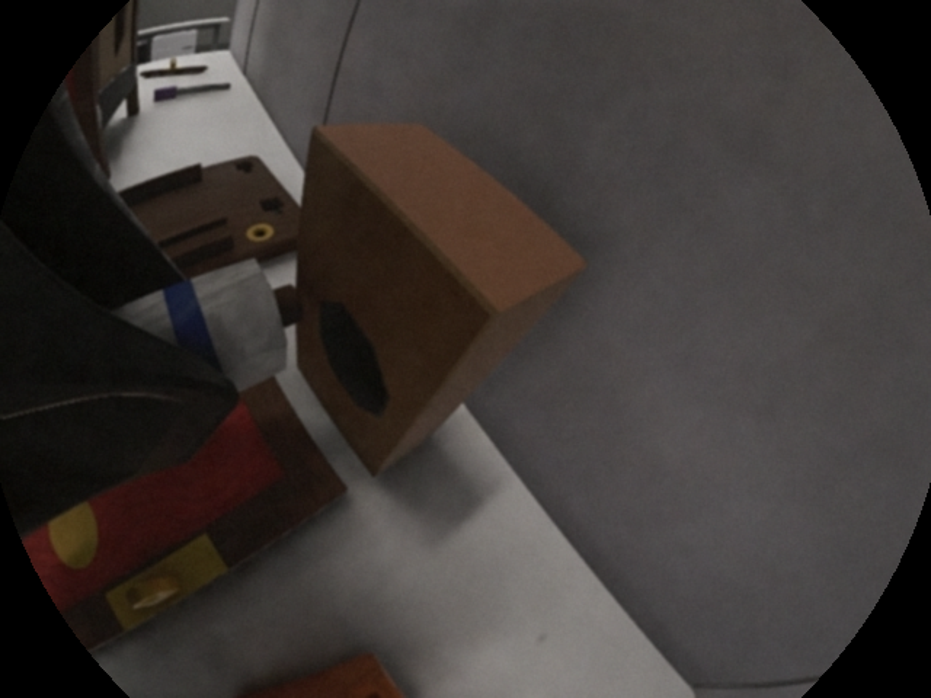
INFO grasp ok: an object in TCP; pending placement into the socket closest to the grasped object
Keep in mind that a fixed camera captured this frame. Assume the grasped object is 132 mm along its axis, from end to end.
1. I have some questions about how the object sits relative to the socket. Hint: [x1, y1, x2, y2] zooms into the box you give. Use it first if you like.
[150, 100, 550, 500]
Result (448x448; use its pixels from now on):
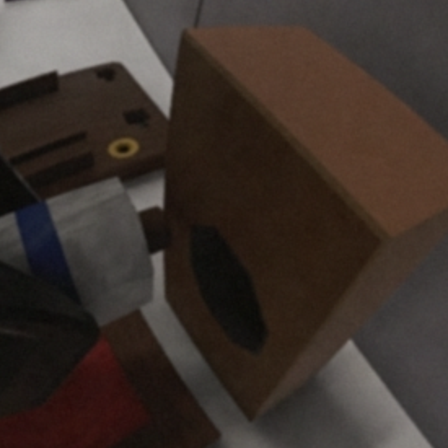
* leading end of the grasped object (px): (162, 226)
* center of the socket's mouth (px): (223, 291)
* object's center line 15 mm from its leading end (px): (95, 252)
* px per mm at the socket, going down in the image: 4.8
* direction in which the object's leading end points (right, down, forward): [0.62, -0.37, 0.69]
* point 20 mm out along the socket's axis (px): (139, 335)
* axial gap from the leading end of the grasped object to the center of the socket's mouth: 0.63 cm
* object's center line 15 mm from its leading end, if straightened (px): (95, 255)
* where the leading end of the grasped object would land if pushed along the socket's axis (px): (189, 216)
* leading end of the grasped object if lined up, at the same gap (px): (197, 304)
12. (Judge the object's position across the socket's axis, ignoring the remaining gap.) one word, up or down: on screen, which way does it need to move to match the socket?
down
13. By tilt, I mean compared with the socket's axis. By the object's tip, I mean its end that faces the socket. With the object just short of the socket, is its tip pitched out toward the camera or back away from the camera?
Back away from the camera
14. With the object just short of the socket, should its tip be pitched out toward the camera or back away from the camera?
Out toward the camera
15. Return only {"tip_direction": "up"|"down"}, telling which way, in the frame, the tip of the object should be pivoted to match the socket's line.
{"tip_direction": "up"}
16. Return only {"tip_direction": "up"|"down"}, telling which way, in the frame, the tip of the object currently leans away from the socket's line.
{"tip_direction": "down"}
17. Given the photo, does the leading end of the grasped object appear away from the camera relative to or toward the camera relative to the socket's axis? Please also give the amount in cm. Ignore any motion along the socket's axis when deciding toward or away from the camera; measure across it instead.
away, 0.15 cm
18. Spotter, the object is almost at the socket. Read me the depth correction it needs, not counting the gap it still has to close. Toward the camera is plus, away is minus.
+1.5 mm
